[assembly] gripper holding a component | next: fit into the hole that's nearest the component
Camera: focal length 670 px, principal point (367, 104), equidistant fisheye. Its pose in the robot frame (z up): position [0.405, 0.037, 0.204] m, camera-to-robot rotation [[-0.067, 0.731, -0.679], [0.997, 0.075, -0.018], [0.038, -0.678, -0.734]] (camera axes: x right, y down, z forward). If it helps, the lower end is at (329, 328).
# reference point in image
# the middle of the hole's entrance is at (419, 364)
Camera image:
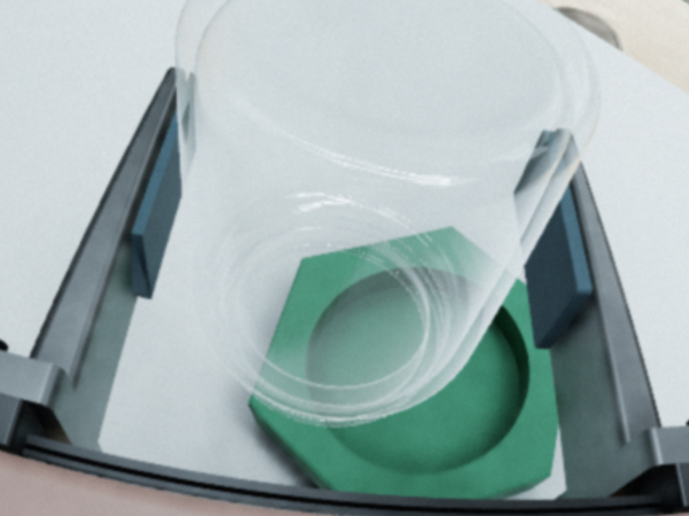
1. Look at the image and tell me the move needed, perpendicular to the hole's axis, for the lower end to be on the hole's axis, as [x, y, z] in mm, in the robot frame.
[6.0, 26.2, 0.0]

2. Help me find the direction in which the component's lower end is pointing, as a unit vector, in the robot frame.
[0.12, -0.11, -0.99]

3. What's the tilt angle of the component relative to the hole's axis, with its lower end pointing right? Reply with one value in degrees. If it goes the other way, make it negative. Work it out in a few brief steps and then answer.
Lower end at (329, 328)
50 mm back along its center line: (355, 217)
If it were straight, that would be at (327, 236)
The difference has a component of 24.1 px right
At about 4.54 px/mm, that's 24.1 / 4.54 = 5.3 mm
Its top leans asin(5.3 / 50) = 6° that way, so its lower end points left
Answer: -6

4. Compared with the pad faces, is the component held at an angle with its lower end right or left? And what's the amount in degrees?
right, 1°

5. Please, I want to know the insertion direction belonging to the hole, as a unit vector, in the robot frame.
[0.00, 0.00, -1.00]

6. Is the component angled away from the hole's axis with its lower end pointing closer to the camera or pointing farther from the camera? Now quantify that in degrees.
closer, 7°

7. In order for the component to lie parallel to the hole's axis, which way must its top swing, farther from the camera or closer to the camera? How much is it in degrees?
closer, 7°

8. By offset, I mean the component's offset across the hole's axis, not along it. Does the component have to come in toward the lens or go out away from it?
in

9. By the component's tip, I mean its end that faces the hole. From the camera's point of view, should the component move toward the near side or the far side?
Toward the near side.
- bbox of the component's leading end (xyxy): [220, 242, 435, 428]
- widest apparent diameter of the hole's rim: 224 px
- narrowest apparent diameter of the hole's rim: 204 px
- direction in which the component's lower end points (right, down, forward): [-0.16, 0.75, 0.64]
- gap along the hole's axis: 7.6 mm
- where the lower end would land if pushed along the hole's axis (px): (329, 338)
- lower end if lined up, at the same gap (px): (422, 354)
